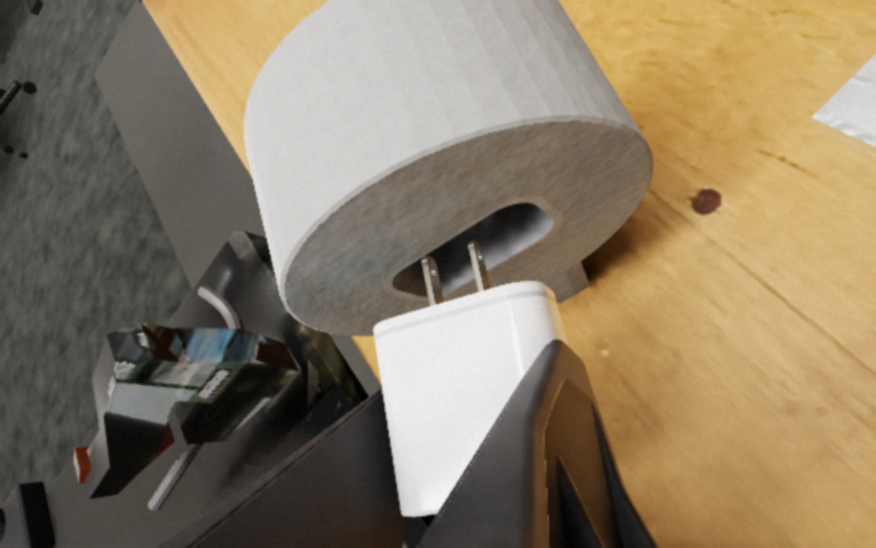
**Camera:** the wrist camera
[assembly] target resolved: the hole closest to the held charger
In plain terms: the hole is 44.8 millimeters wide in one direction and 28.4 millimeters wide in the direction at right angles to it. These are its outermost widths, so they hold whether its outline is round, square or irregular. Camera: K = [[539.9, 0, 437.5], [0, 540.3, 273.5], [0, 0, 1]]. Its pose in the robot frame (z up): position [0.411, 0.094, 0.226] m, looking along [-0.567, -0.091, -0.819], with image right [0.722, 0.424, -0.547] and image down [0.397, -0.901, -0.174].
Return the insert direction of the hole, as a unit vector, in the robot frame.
[-0.80, 0.60, 0.00]
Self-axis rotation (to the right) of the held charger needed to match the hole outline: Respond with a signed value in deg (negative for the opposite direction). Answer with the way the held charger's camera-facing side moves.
-8
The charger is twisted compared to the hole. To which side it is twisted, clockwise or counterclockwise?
Clockwise
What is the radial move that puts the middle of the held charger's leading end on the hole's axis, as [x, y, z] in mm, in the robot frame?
[0.0, 0.0, -12.1]
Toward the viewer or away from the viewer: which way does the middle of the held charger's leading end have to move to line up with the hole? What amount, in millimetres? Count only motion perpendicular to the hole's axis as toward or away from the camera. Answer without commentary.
Away, 11.1 mm
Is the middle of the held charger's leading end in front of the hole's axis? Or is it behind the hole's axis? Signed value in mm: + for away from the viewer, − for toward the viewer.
-11.1
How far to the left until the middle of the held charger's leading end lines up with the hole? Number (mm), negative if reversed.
-4.8
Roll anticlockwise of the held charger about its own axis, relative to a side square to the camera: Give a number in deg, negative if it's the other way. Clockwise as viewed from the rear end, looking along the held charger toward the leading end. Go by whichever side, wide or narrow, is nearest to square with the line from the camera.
19
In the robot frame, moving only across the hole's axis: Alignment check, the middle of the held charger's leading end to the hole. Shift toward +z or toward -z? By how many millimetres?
-z, 12.1 mm
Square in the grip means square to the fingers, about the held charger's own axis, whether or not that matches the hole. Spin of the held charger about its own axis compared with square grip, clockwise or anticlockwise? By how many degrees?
Clockwise, 11 degrees
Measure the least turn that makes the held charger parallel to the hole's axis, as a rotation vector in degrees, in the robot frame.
[-1, -1, 11]
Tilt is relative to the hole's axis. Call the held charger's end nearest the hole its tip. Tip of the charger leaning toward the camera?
Yes
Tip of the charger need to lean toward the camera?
No
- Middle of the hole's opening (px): (472, 254)
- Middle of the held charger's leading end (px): (450, 249)
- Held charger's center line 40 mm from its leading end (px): (483, 411)
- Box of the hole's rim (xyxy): [392, 203, 553, 296]
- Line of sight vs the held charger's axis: 70 degrees
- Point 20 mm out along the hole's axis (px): (500, 321)
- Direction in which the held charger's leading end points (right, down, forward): [-0.18, -0.94, 0.30]
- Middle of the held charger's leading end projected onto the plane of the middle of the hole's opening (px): (448, 245)
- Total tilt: 11 degrees
